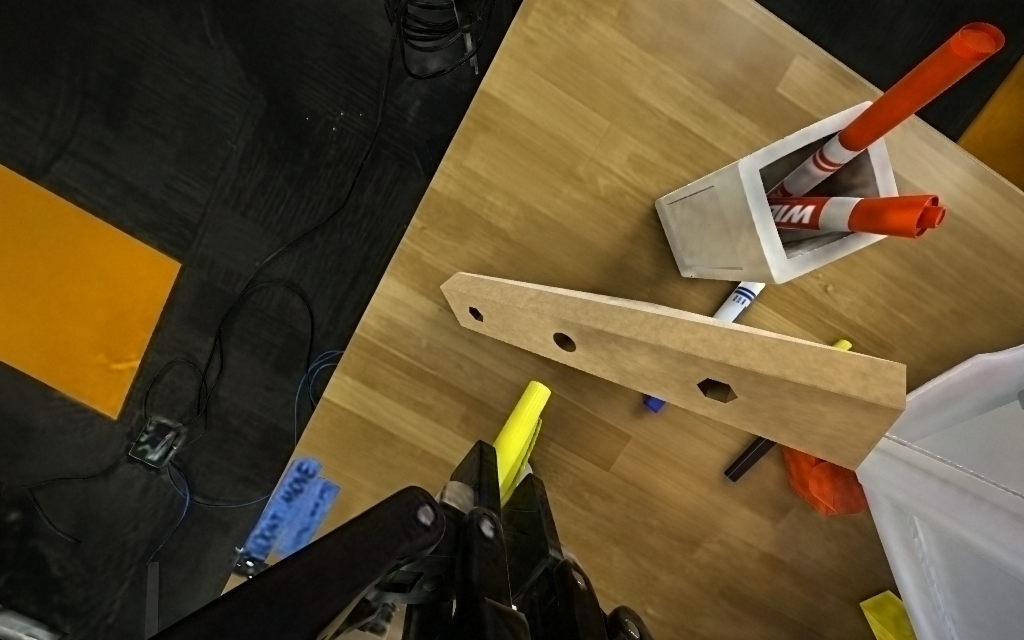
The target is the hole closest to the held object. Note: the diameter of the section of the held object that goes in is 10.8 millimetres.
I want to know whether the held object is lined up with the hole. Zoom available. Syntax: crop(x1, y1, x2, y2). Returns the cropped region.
crop(480, 300, 660, 480)
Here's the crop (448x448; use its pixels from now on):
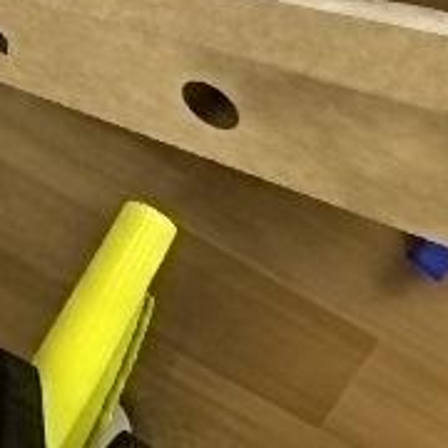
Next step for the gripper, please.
Tilt the held object's tail end 8° to the left and 6° toward the viewer, pivoting on its leading end. Move the held object 4.1 mm to the left and 6.5 mm away from the viewer. Then guide it straight in.
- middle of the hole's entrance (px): [210, 105]
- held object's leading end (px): [151, 216]
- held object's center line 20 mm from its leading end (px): [98, 313]
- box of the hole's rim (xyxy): [182, 80, 239, 129]
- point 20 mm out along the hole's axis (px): [157, 172]
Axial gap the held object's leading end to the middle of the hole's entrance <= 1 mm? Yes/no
no
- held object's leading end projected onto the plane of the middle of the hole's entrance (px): [236, 104]
